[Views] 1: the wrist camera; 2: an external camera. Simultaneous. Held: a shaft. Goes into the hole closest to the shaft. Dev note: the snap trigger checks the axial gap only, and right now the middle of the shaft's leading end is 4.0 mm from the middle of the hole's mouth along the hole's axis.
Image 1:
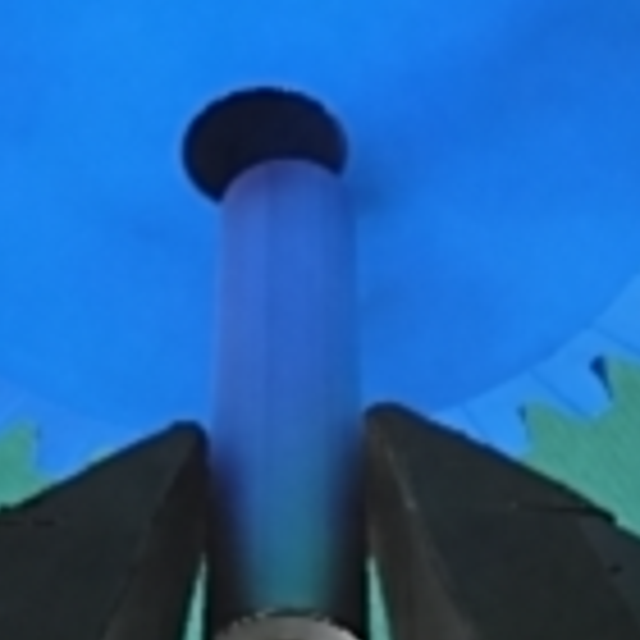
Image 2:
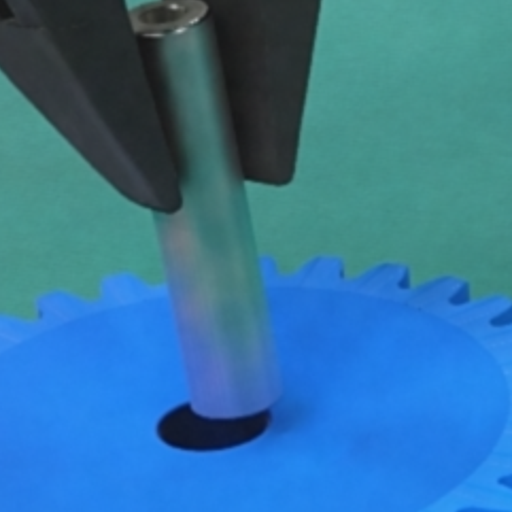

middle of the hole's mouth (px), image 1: (264, 152)
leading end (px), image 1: (287, 212)
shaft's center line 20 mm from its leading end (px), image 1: (287, 358)
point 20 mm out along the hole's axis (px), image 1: (269, 307)
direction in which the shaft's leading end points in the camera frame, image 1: [0.03, -0.62, 0.79]
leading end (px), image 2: (238, 399)
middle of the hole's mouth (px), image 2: (213, 423)
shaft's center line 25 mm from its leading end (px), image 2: (203, 222)
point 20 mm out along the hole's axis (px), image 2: (196, 284)
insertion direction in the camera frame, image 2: [0.08, 0.89, 0.46]
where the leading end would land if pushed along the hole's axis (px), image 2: (241, 427)
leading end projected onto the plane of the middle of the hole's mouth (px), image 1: (286, 182)

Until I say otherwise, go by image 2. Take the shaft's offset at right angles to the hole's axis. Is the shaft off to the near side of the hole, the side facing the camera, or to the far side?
near

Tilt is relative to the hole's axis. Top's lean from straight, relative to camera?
3° away from the camera.

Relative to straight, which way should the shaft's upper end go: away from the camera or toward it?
Its upper end should go toward the camera.

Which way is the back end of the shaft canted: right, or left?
It's canted left.

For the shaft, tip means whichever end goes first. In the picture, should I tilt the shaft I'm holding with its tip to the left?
Yes

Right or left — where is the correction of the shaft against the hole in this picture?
Left
